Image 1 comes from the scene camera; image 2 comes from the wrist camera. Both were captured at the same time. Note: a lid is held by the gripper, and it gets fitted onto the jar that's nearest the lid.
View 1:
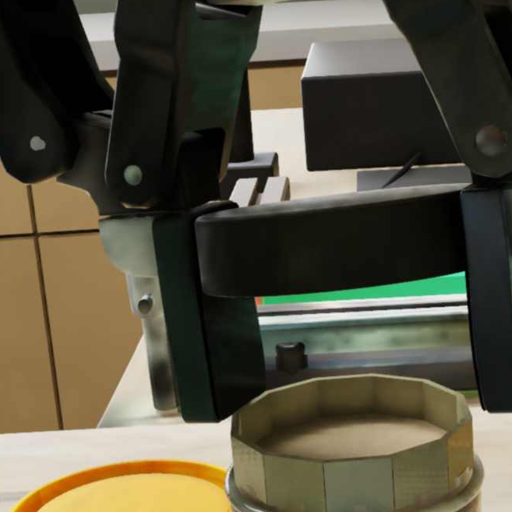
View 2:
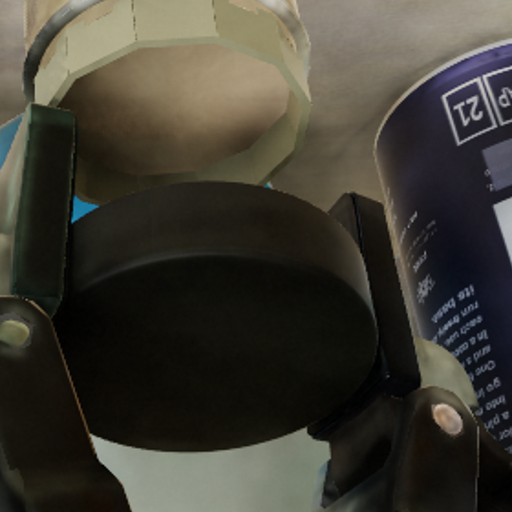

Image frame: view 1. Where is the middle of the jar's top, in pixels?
(350, 414)

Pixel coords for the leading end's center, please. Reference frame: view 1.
(349, 276)

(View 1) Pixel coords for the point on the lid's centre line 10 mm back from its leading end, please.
(341, 218)

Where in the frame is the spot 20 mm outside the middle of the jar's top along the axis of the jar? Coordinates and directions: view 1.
(343, 308)

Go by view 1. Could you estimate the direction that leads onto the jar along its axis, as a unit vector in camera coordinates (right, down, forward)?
[0.05, 0.95, 0.30]

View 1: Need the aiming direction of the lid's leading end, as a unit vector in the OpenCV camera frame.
[0.12, 0.98, 0.14]

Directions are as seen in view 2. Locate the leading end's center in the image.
(197, 298)

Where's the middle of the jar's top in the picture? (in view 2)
(173, 137)

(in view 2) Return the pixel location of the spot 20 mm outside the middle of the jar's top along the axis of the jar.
(185, 240)

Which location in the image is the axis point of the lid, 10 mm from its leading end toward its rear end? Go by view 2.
(200, 351)

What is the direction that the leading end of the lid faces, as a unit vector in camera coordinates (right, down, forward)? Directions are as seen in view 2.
[-0.01, -0.79, 0.62]

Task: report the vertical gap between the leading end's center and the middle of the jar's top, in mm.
27.2 mm

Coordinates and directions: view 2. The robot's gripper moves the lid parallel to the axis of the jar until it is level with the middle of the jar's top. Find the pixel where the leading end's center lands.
(179, 155)

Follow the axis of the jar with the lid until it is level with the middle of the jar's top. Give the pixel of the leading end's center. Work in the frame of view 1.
(358, 423)

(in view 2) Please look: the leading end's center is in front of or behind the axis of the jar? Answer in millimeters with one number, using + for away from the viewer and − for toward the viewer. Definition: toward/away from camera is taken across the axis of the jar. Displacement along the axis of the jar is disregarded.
+5.1

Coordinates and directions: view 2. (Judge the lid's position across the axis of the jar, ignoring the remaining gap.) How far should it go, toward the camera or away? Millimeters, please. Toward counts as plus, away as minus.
+5.1 mm

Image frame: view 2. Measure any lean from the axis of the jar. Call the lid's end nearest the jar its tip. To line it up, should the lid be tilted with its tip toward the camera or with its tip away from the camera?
Tilt it 10° with its tip toward the camera.

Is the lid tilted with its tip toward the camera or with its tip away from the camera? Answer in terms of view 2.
It's tilted 10° with its tip away from the camera.

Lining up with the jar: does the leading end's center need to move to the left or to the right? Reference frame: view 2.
left

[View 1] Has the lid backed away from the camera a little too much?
No

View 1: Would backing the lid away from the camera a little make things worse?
No

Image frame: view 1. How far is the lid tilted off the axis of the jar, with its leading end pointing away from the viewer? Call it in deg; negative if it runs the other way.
-10

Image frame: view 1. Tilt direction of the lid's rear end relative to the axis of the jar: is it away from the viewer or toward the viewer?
away
